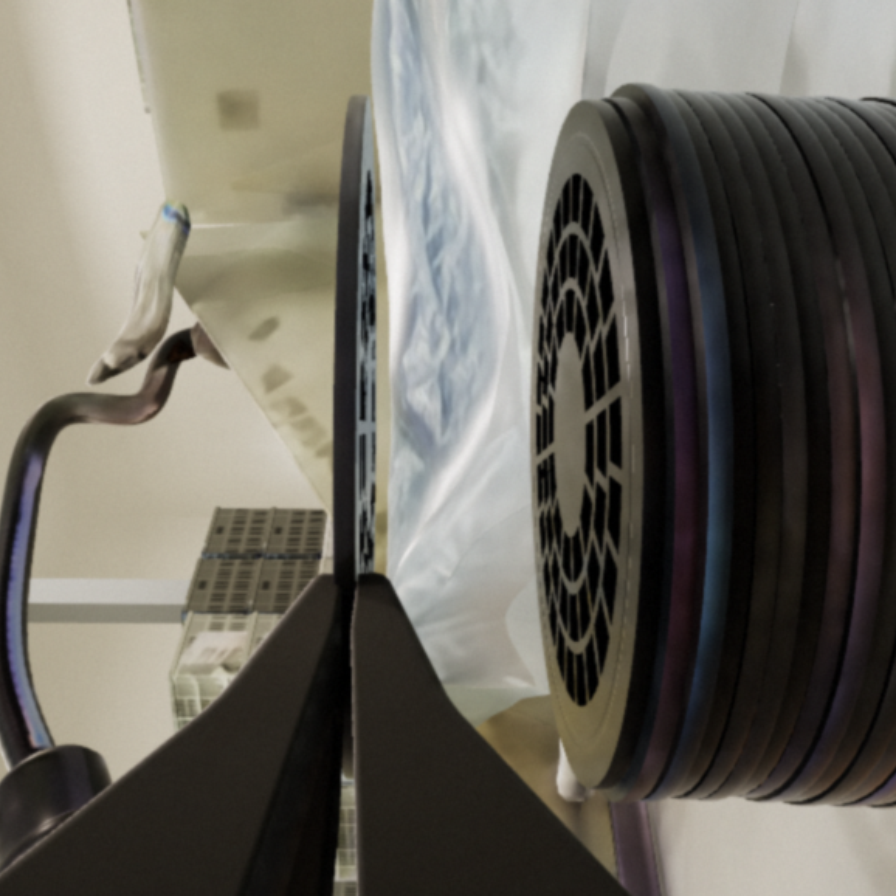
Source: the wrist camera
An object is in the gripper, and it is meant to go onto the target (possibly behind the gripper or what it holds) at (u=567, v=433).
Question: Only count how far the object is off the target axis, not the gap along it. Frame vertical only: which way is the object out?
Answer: Toward the top

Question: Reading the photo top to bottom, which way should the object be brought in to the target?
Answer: Toward the bottom
